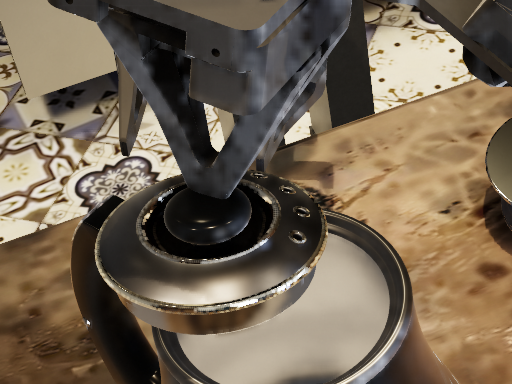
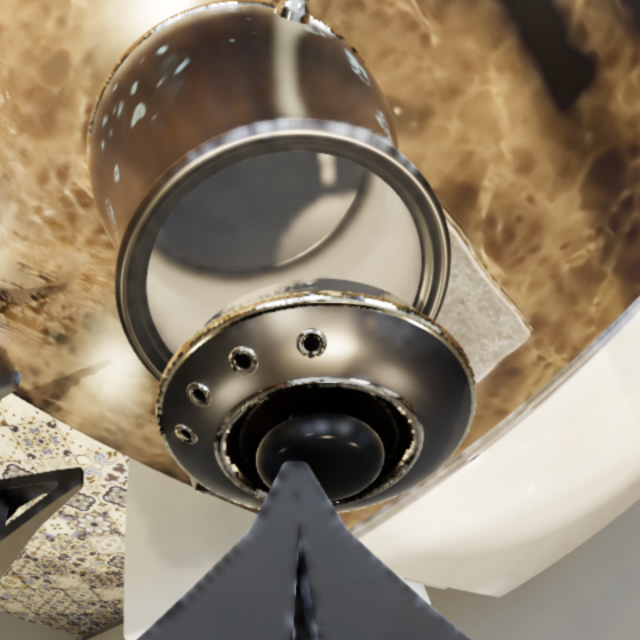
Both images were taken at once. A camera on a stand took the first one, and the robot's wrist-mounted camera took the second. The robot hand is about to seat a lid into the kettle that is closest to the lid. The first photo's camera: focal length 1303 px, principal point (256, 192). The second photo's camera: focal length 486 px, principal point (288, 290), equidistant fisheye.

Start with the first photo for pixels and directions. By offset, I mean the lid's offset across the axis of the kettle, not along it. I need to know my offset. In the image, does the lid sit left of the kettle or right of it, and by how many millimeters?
Left of it, 19.5 mm

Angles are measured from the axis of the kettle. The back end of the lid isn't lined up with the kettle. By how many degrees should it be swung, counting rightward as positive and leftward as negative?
-4°

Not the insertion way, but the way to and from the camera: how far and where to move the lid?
8.8 mm closer to the camera

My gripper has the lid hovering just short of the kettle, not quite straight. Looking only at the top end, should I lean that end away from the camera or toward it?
Toward the camera.

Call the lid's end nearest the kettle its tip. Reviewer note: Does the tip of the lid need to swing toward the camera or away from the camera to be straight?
The tip needs to swing 9° away from the camera.
